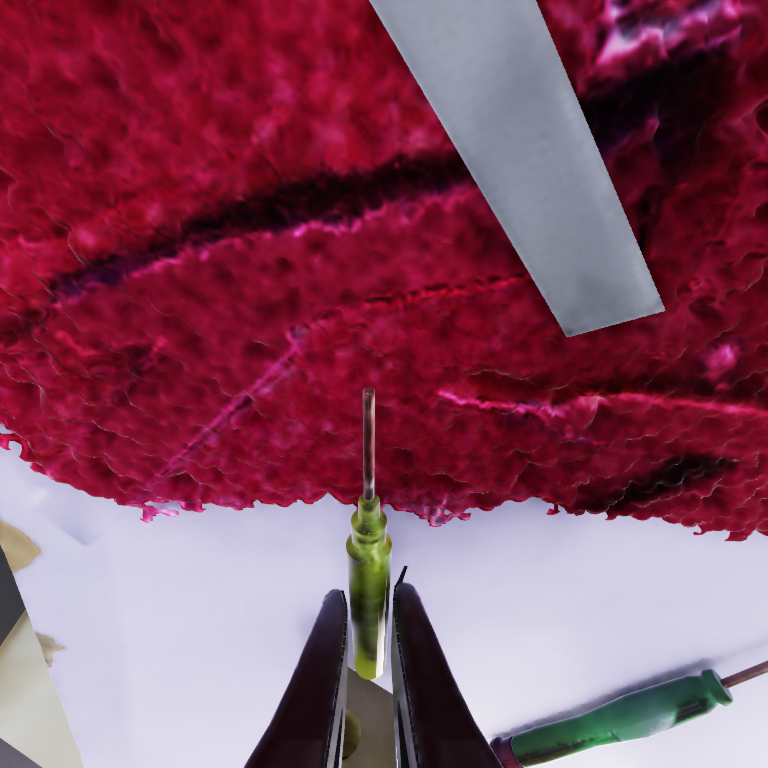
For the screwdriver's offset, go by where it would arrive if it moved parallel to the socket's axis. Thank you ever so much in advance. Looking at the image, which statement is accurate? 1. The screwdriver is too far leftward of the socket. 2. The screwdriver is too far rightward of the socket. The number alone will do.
2
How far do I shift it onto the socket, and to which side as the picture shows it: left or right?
9.5 mm to the left
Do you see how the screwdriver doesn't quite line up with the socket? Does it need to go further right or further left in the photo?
It needs to go further left.
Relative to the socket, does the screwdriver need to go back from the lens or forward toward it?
Forward toward the lens, 7.0 mm.
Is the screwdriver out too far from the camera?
Yes
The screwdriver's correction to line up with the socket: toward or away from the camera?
Toward
